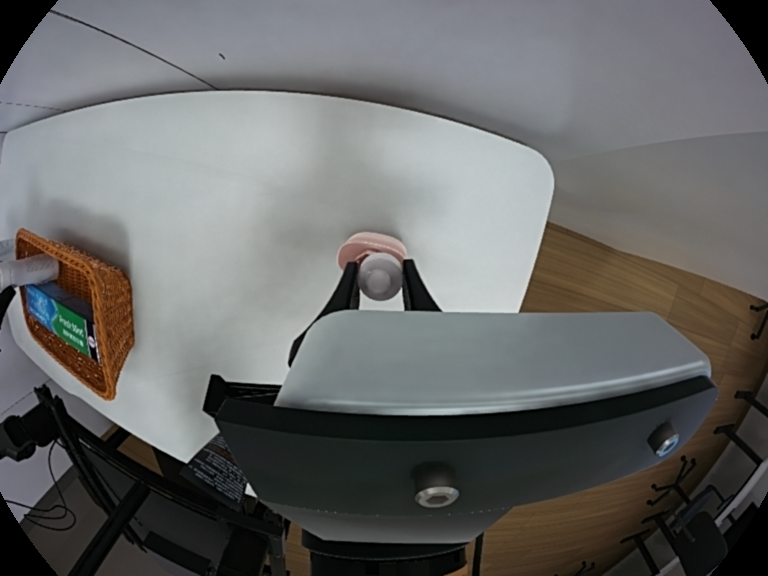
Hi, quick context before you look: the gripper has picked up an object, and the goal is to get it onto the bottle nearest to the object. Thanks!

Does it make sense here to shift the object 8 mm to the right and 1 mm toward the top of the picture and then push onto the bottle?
Not yet. That move goes the wrong way. Tilt the object's back end 6 degrees toward the top of the picture, pivoting on its leading end. Move the object 8 mm to the left and 1 mm toward the top of the picture. Then slide it straight on.
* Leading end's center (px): (381, 272)
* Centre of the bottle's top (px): (368, 269)
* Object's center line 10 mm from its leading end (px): (380, 278)
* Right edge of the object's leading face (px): (402, 272)
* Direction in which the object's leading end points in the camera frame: [0.03, -0.36, 0.93]
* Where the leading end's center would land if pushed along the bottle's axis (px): (381, 271)
